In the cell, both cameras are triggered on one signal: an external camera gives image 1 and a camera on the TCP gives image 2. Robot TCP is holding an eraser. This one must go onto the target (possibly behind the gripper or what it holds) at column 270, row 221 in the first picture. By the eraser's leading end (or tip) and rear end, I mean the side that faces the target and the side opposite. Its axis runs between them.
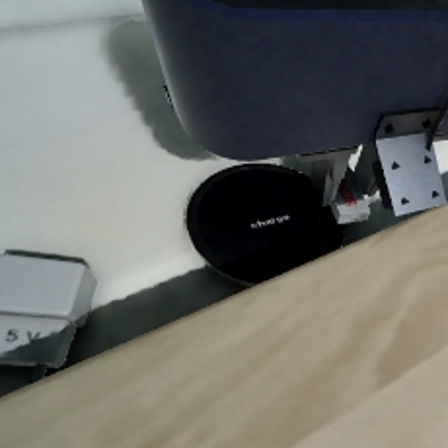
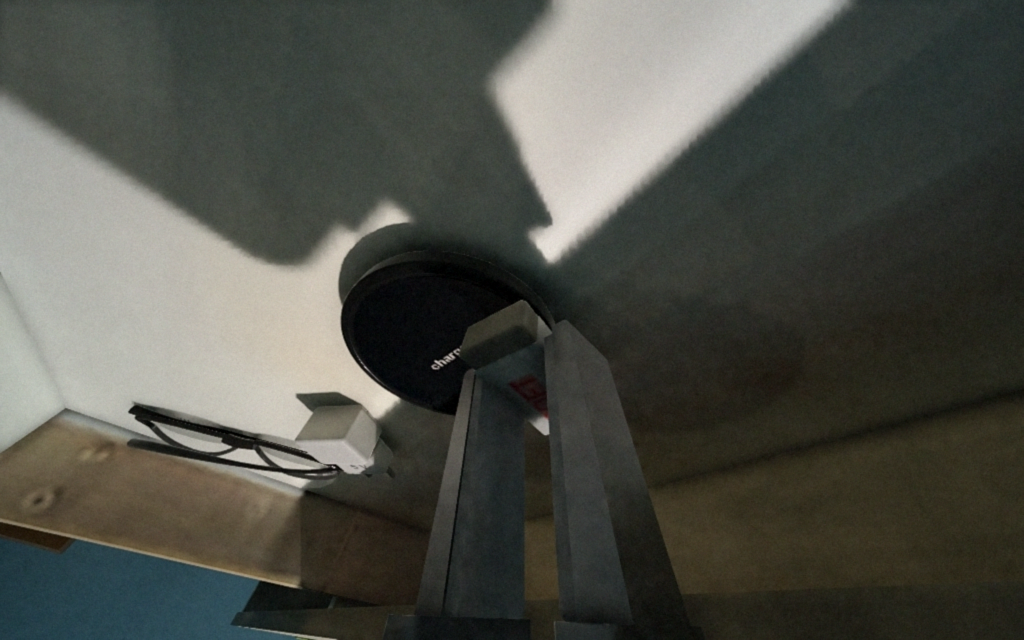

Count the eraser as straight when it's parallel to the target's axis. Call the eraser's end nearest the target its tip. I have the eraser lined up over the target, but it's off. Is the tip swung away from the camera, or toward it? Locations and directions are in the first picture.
Toward the camera.
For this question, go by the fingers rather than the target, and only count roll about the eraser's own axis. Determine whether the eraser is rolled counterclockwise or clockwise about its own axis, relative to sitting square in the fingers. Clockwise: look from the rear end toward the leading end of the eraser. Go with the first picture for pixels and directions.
Clockwise
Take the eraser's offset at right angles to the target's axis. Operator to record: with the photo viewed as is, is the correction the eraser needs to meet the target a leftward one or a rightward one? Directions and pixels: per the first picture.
Leftward
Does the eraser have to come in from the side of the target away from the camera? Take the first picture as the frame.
Yes
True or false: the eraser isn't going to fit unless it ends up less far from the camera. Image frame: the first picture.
True
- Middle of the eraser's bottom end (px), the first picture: (341,196)
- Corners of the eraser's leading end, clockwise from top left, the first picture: (314,172), (345,169), (367,220), (337,225)
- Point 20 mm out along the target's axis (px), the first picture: (269,205)
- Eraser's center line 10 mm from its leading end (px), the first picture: (343,187)
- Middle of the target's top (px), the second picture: (449,357)
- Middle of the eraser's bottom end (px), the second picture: (534,359)
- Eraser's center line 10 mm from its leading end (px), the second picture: (533,385)
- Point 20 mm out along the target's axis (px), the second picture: (434,399)
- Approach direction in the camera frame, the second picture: [0.11, -0.64, 0.76]
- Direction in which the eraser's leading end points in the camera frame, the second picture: [0.10, -0.59, 0.80]
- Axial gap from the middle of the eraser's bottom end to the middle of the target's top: 20 mm
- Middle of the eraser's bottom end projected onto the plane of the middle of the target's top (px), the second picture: (537,316)
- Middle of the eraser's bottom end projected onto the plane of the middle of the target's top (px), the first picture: (338,211)
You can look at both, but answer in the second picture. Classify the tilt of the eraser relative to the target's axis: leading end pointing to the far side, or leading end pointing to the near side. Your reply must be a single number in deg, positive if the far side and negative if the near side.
+4
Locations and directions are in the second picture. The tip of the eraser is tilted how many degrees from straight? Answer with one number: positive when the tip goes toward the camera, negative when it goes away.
-4°
